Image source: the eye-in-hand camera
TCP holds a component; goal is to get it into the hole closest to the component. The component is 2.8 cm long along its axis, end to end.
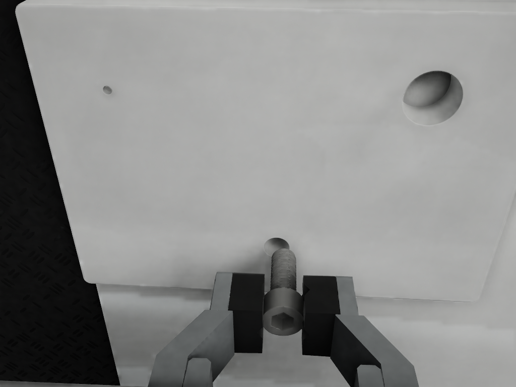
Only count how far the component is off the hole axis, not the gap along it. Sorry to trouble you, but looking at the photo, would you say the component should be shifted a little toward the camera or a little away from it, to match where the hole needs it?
away
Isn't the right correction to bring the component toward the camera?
No
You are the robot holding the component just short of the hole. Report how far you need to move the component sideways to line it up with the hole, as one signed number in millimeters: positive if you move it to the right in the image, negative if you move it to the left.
-2.7 mm
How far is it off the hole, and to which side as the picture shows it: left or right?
2.7 mm to the right
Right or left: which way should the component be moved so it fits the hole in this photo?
left
